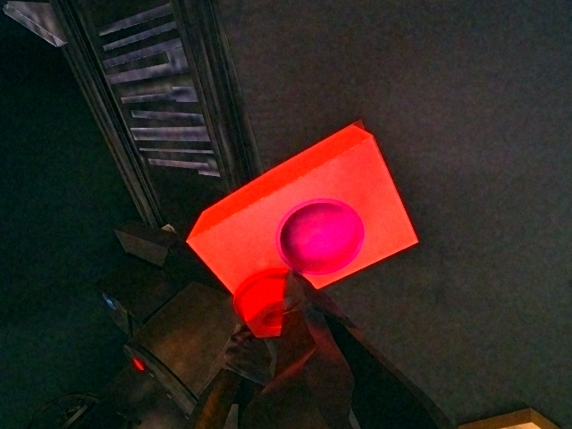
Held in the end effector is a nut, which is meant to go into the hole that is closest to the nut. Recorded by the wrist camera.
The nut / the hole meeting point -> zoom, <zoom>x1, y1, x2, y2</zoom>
<zoom>120, 110, 390, 380</zoom>
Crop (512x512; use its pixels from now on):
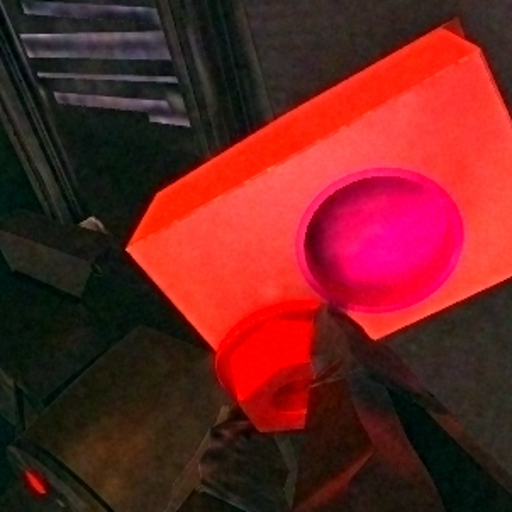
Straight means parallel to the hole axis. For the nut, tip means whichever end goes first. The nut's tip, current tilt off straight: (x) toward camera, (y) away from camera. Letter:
x
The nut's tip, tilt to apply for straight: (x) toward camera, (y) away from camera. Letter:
y
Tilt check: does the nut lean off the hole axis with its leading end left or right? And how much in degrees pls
Left, 11°
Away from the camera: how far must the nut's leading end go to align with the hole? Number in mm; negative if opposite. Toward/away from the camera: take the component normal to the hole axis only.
-18.2
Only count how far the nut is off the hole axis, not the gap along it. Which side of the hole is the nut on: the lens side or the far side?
the far side
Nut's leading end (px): [286, 349]
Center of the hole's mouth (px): [379, 245]
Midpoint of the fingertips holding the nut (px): [297, 366]
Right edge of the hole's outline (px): [455, 237]
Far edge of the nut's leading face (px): [292, 390]
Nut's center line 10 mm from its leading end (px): [295, 384]
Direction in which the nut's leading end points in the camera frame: [-0.24, -0.56, 0.79]
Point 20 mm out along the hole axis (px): [393, 293]
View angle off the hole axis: 32°
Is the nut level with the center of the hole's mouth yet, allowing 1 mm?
No
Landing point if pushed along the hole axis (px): [287, 314]
